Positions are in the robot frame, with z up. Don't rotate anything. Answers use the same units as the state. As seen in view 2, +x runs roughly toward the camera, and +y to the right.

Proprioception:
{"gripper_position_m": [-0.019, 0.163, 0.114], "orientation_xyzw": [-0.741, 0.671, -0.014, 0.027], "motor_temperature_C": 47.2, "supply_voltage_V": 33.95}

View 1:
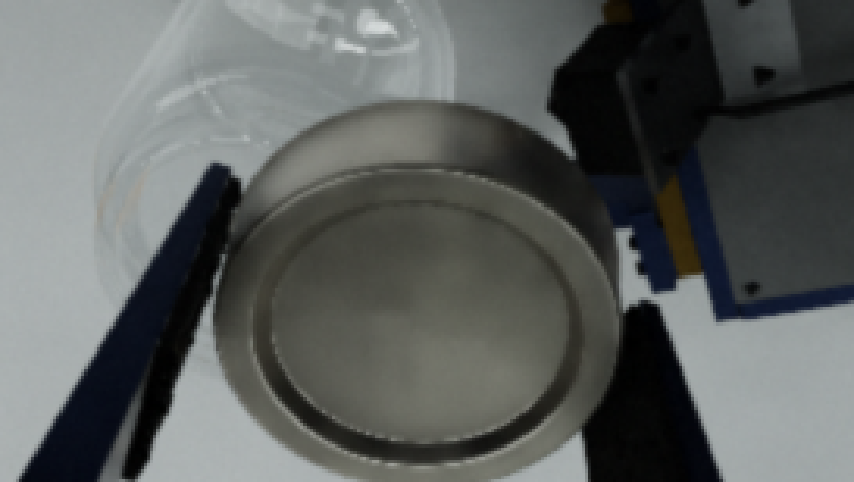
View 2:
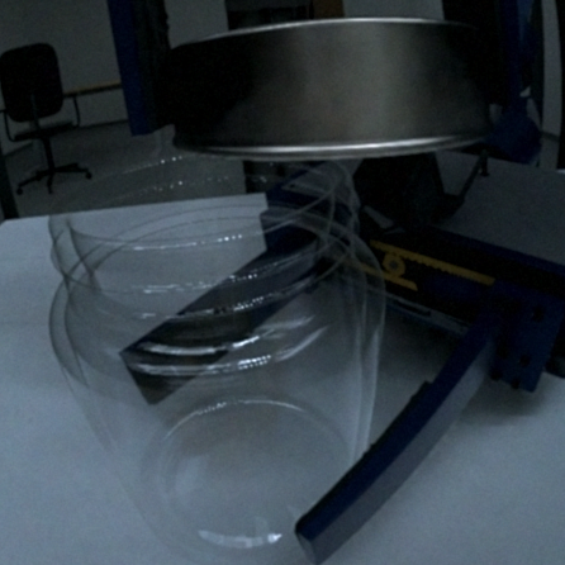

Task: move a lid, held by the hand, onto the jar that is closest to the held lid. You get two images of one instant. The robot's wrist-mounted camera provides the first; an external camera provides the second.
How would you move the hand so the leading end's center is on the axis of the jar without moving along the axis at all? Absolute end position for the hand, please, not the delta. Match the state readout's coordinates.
[-0.001, 0.134, 0.114]
